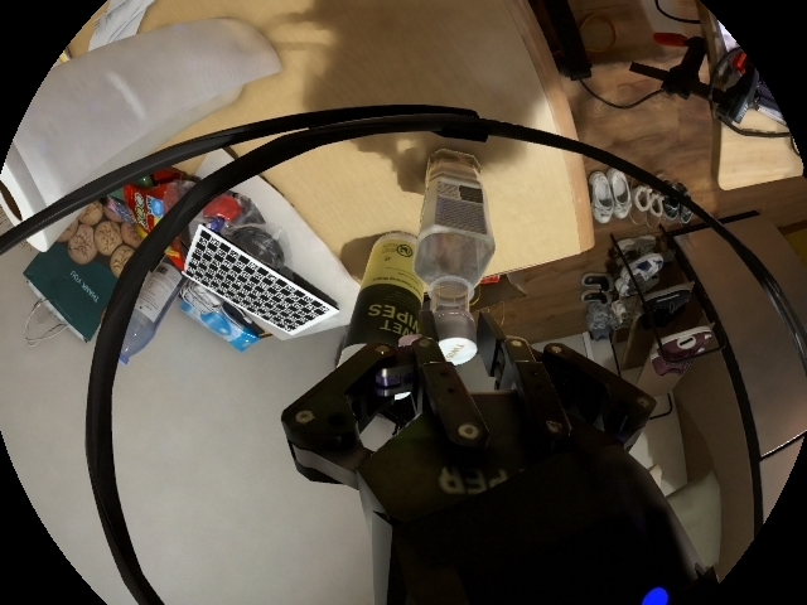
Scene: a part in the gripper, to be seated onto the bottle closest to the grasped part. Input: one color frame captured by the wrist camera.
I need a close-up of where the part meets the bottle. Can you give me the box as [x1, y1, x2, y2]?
[390, 260, 520, 390]
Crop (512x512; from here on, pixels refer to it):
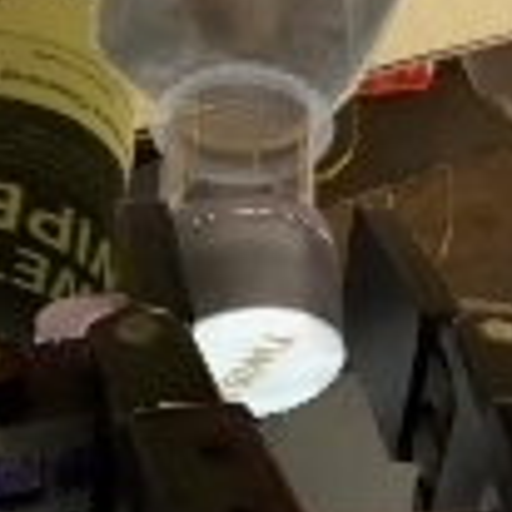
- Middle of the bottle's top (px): (237, 220)
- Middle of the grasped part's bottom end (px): (235, 257)
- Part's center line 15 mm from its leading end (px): (246, 332)
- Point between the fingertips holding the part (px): (253, 264)
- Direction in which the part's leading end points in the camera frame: [-0.01, -0.71, 0.70]
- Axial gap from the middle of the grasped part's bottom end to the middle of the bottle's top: 8 mm
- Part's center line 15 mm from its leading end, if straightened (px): (231, 336)
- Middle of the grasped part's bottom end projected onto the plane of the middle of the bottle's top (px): (237, 219)
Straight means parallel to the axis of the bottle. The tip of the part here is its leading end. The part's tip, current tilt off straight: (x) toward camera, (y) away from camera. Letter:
y
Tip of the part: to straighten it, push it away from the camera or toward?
Toward
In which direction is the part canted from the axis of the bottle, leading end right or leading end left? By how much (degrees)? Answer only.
8.7 deg left
